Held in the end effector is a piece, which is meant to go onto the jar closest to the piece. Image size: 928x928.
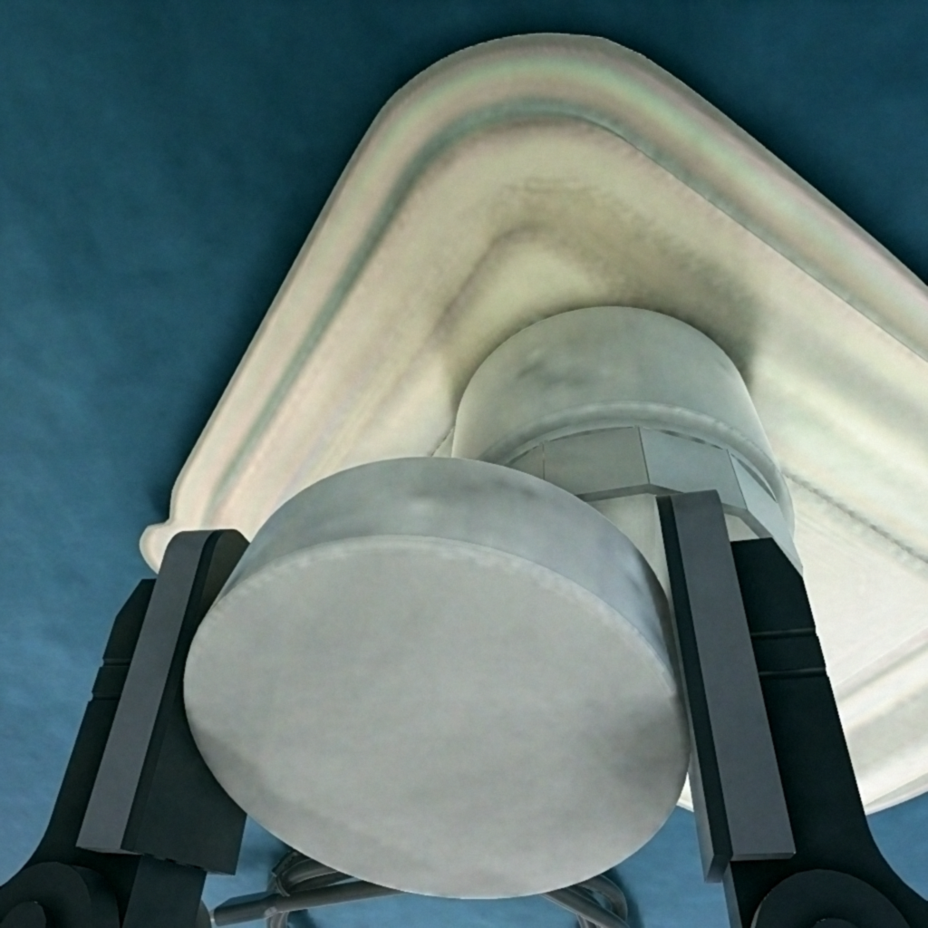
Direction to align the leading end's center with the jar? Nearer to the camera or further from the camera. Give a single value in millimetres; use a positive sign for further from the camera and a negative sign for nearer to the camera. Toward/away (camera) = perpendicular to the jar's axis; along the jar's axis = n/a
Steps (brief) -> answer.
Leading end at (449, 644), jar at (622, 623)
Gap along the axis ≈ 9.4 mm
Pushed straight on, it lands at (455, 588)
Its miss has a component of 35.6 px nearer to the camera
Scale that way ≈ 5.19 px/mm
Offset = 35.6 / 5.19 = 6.9 mm
Answer: 6.9
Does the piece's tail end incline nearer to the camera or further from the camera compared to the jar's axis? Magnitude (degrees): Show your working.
If it were straight, the piece would be seen about 50° from end-on
It's seen about 44° from end-on
Its tail end leans 50 - 44 = 6° nearer to the camera, so its leading end points further from the camera
Answer: 6° nearer
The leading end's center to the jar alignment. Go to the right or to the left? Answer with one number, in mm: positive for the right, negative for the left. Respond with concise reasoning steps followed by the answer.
Leading end at (449, 644), jar at (622, 623)
Gap along the axis ≈ 9.4 mm
Pushed straight on, it lands at (455, 588)
Its miss has a component of 166.8 px to the left
Scale that way ≈ 7.54 px/mm
Offset = 166.8 / 7.54 = 22.1 mm
Answer: 22.1
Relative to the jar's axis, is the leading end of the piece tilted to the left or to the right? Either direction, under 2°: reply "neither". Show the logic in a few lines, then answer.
Leading end at (449, 644)
10 mm back along its center line: (436, 706)
If it were straight, that would be at (443, 713)
The difference has a component of 5.8 px to the left
At about 8.86 px/mm, that's 5.8 / 8.86 = 0.7 mm
Its tail end leans asin(0.7 / 10) = 4° that way, so its leading end points to the right
Answer: Right
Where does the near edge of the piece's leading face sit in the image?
(433, 452)
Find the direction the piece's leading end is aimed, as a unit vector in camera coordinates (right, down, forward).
[0.13, -0.50, 0.85]
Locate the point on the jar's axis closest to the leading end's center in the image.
(630, 680)
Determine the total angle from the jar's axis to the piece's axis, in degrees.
8
